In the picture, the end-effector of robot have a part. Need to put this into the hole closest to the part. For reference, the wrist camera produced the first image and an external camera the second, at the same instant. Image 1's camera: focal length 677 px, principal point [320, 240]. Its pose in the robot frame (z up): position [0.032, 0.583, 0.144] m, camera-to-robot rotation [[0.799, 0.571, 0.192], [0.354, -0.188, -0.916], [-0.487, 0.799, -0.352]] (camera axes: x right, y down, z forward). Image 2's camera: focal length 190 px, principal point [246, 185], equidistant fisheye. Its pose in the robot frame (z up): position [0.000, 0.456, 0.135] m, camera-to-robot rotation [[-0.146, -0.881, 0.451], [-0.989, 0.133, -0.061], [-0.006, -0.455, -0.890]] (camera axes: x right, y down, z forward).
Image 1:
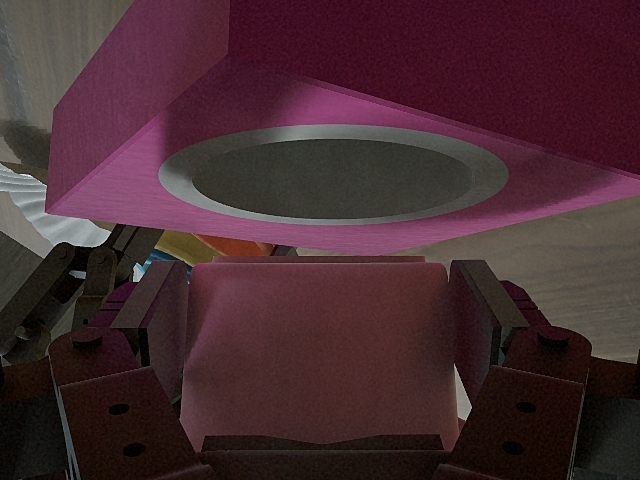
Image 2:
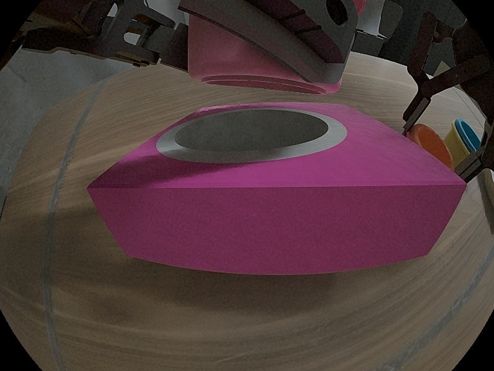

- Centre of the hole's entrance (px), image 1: [332, 187]
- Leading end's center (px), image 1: [319, 256]
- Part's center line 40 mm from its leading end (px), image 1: [319, 431]
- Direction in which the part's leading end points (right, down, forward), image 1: [0.00, -1.00, 0.03]
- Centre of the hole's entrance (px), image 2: [250, 122]
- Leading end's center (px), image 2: [263, 86]
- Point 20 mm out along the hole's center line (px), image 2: [246, 74]
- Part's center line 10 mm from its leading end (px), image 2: [265, 62]
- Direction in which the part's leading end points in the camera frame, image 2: [-0.07, 0.89, 0.45]
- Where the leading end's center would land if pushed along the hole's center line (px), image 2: [265, 121]
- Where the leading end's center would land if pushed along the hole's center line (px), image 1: [319, 193]

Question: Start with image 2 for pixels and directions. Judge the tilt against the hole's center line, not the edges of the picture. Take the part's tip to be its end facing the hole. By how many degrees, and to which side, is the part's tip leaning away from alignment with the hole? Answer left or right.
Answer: 9 degrees, left

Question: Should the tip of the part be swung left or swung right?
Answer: It should be swung right.

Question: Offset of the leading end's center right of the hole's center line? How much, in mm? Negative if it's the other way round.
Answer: 6.3

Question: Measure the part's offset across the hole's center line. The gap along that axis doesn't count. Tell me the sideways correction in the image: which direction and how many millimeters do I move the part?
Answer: Left, 6.3 mm

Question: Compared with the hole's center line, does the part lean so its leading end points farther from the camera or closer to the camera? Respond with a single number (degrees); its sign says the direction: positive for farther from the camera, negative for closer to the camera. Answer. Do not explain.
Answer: -5

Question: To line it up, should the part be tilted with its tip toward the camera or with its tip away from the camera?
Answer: Tilt it 5° with its tip away from the camera.
